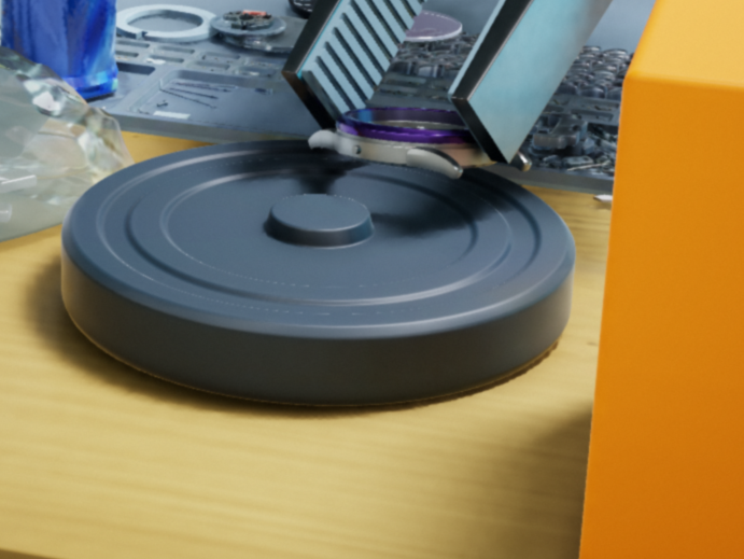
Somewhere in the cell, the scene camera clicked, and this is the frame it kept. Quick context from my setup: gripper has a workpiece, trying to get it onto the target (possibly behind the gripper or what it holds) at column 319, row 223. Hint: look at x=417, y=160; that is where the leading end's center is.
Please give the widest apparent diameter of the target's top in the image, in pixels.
507
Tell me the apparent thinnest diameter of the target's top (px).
189
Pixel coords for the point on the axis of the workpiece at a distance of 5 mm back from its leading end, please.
x=419, y=138
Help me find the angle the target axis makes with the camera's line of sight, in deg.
68
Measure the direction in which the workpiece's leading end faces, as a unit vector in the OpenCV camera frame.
[-0.05, 0.98, 0.20]
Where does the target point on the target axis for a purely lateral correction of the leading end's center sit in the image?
x=320, y=197
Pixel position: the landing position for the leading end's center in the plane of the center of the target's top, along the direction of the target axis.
x=416, y=185
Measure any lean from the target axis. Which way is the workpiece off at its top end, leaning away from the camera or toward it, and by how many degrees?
Away from the camera, 11°
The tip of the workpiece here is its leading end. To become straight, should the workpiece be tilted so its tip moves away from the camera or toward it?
It should be tilted so its tip moves away from the camera.
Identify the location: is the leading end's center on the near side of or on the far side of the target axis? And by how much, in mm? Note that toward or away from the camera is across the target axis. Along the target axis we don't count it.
26.7 mm to the far side
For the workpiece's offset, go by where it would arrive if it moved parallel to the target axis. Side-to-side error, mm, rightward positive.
21.5 mm
